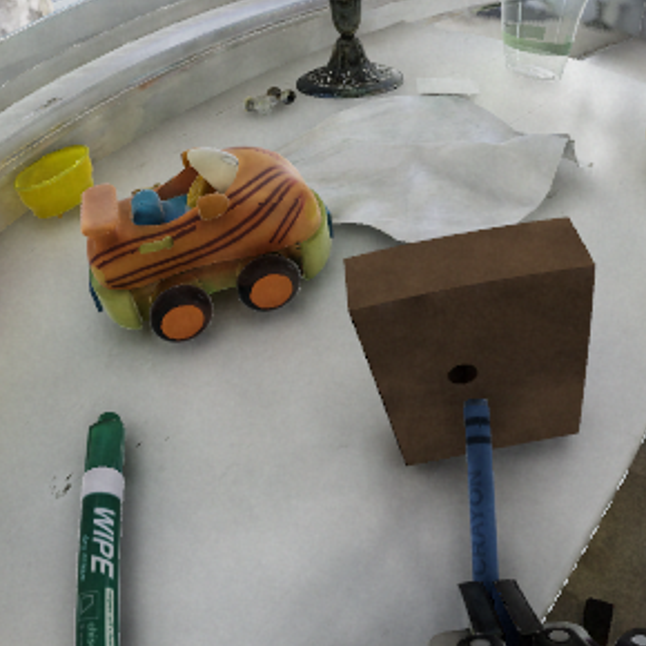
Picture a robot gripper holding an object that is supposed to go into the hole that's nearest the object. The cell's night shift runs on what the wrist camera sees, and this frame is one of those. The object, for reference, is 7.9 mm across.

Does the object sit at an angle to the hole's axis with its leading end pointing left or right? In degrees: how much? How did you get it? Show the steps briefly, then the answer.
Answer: Leading end at [475, 400]
50 mm back along its center line: [485, 562]
If it were straight, that would be at [509, 547]
The difference has a component of 27.7 px left
At about 3.51 px/mm, that's 27.7 / 3.51 = 7.9 mm
Its rear end leans asin(7.9 / 50) = 9° that way, so its leading end points right
Answer: 9° right

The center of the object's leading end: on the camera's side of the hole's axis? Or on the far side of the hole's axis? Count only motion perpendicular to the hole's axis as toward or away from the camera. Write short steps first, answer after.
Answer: Leading end at [475, 400], hole at [462, 374]
Gap along the axis ≈ 5.0 mm
Pushed straight in, it lands at [472, 388]
Its miss has a component of 16.0 px away from the camera
Scale that way ≈ 2.03 px/mm
Offset = 16.0 / 2.03 = 7.9 mm
Answer: far side

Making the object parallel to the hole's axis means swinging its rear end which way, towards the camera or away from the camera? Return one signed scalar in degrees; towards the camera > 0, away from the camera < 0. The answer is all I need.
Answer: +21
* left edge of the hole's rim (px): [448, 377]
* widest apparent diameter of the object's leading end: 24 px
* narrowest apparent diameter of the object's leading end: 7 px
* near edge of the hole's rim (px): [460, 364]
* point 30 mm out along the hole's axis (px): [481, 455]
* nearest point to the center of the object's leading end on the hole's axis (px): [465, 386]
